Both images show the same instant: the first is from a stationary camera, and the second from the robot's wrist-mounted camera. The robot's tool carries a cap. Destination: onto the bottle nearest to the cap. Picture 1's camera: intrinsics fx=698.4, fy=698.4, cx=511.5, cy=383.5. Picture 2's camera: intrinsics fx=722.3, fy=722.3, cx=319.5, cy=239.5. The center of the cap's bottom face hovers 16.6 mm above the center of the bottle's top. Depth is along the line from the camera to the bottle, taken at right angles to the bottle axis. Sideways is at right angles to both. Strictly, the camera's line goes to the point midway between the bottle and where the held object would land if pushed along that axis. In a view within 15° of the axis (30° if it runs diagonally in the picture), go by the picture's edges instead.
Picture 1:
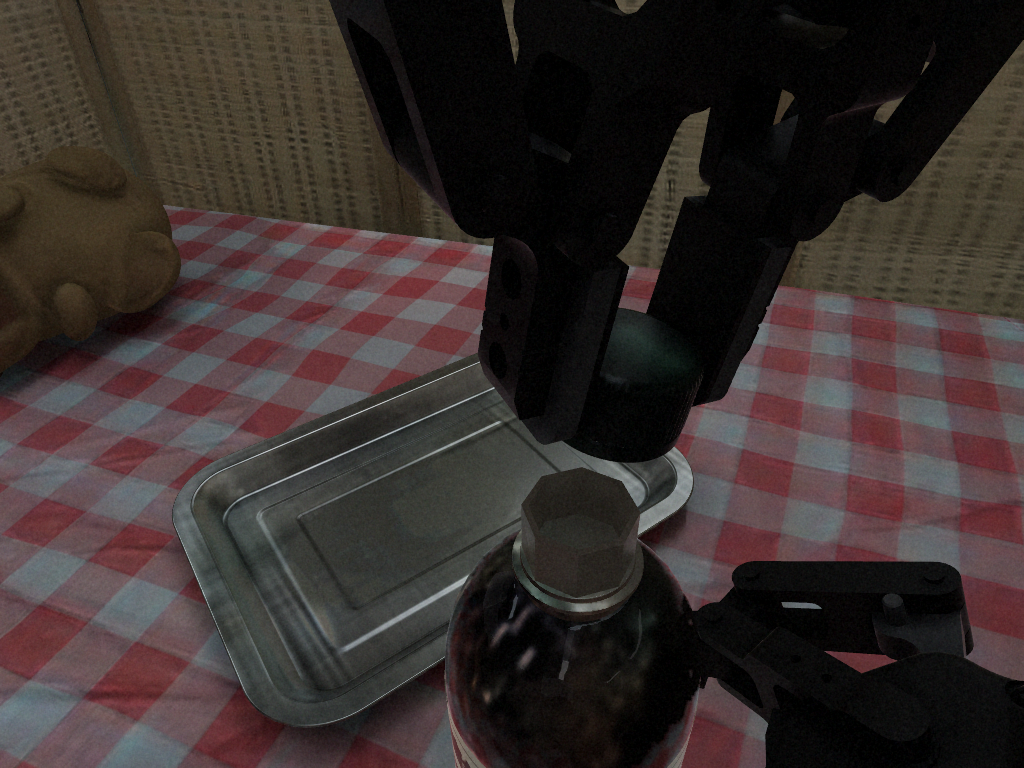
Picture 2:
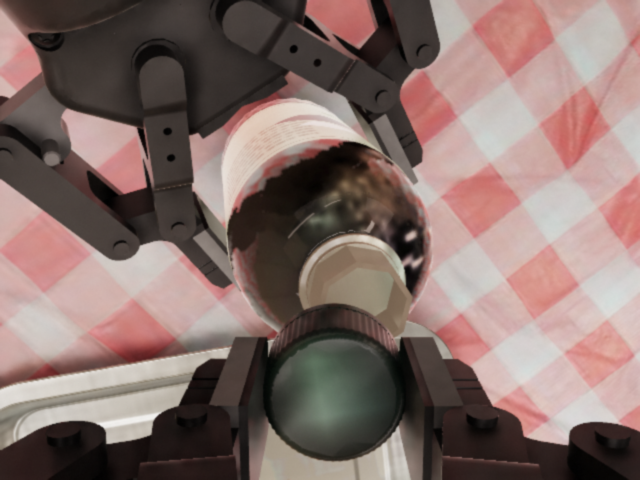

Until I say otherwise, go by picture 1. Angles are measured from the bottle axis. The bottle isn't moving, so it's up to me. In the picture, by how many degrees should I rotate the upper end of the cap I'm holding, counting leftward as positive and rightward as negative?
10°
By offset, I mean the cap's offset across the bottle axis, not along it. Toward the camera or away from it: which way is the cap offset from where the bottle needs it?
Away
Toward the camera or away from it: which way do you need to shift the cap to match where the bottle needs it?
Toward
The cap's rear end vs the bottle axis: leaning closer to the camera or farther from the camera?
farther
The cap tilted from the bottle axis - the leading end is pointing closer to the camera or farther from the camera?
closer
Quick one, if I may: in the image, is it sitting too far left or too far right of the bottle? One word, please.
right
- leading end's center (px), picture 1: (608, 413)
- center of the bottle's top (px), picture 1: (580, 508)
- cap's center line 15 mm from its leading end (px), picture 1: (626, 353)
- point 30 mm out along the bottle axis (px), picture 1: (586, 393)
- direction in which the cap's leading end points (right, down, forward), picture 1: [-0.15, 0.79, 0.59]
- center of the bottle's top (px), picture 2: (364, 308)
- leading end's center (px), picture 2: (334, 365)
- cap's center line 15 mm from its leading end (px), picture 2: (334, 394)
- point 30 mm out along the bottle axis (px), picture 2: (394, 364)
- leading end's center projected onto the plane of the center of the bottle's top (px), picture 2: (323, 335)
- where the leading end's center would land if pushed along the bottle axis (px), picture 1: (603, 471)
